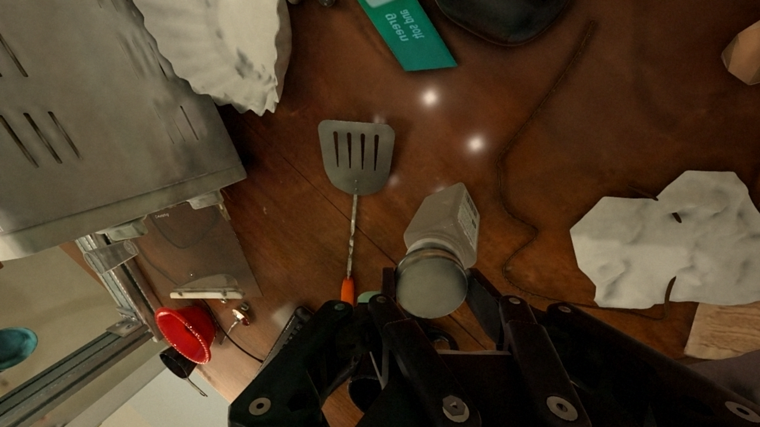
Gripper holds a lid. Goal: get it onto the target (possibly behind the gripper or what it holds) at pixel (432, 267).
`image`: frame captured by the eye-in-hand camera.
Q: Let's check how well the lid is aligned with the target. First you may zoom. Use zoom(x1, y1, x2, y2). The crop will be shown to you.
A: zoom(370, 220, 480, 330)
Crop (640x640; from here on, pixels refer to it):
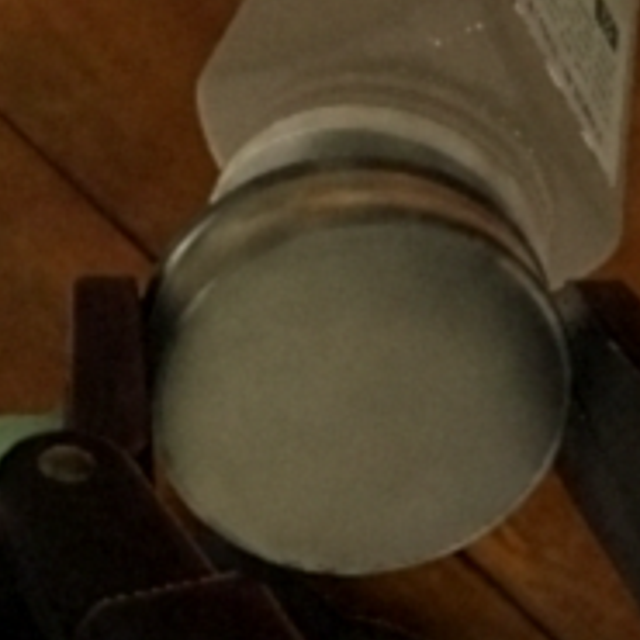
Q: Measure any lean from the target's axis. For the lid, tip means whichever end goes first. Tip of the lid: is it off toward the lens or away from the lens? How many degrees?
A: Away from the lens, 10°
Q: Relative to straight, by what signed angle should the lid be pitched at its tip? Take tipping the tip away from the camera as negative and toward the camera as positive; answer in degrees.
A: +10°
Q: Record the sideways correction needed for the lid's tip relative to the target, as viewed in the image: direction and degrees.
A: Right, 19°
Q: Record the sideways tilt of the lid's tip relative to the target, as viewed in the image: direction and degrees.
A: Left, 19°
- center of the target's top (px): (365, 277)
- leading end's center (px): (342, 340)
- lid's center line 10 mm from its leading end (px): (359, 396)
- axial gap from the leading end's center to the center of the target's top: 11.6 mm
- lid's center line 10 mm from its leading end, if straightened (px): (324, 401)
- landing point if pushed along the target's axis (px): (362, 277)
